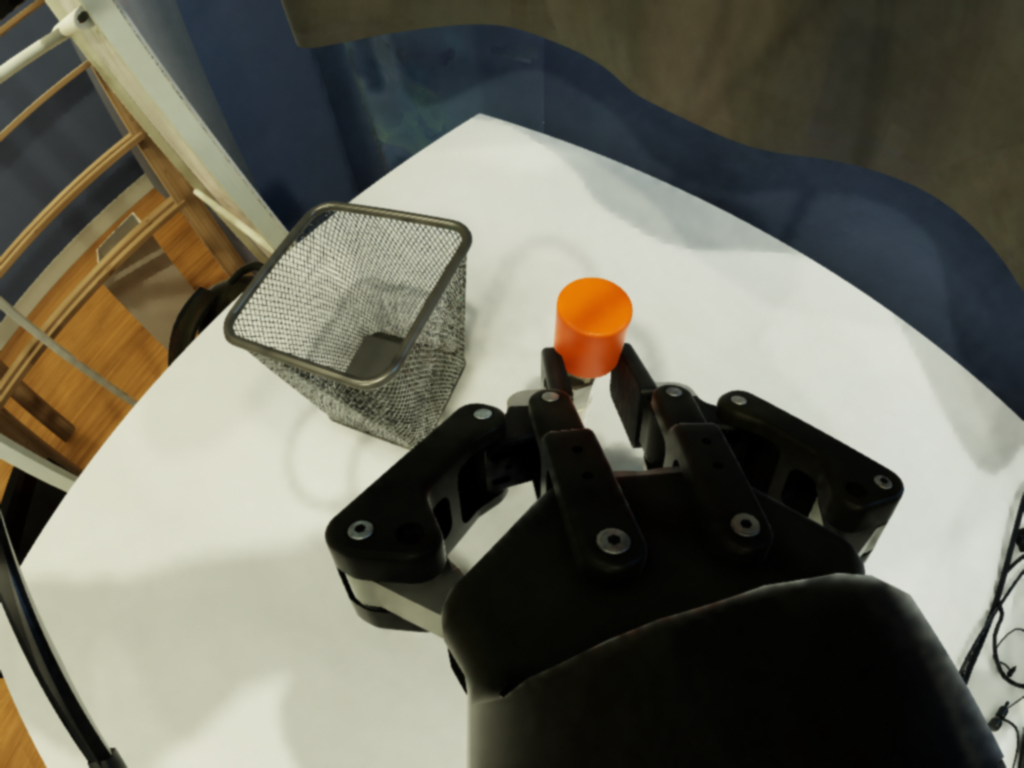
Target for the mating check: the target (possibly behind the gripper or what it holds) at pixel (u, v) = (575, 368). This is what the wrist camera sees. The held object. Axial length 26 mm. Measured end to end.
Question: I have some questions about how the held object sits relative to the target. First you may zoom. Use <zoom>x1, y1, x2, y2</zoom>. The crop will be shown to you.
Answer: <zoom>530, 300, 680, 450</zoom>
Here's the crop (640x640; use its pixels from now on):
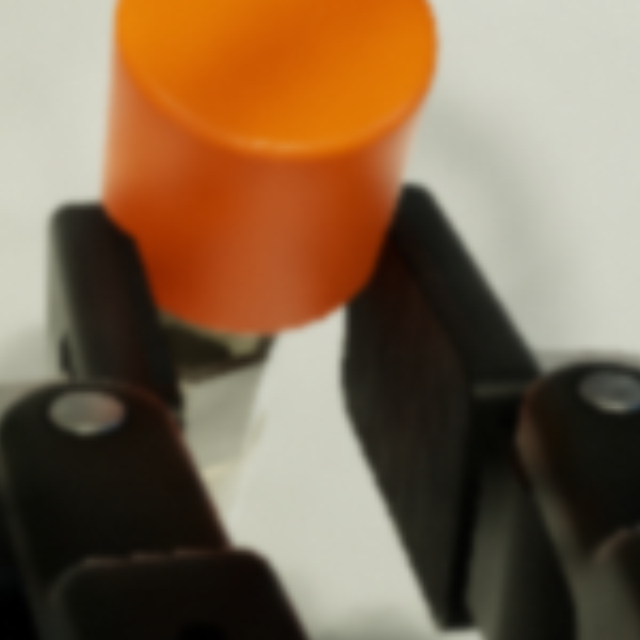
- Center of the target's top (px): [193, 292]
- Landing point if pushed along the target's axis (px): [222, 320]
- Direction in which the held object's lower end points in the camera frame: [0.03, 0.49, 0.87]
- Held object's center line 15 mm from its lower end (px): [262, 110]
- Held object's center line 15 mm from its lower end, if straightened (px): [262, 113]
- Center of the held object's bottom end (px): [242, 216]
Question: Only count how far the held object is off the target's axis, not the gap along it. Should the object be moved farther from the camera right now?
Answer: Yes
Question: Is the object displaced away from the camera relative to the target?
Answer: No
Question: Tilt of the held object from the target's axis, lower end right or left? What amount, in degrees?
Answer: 0°
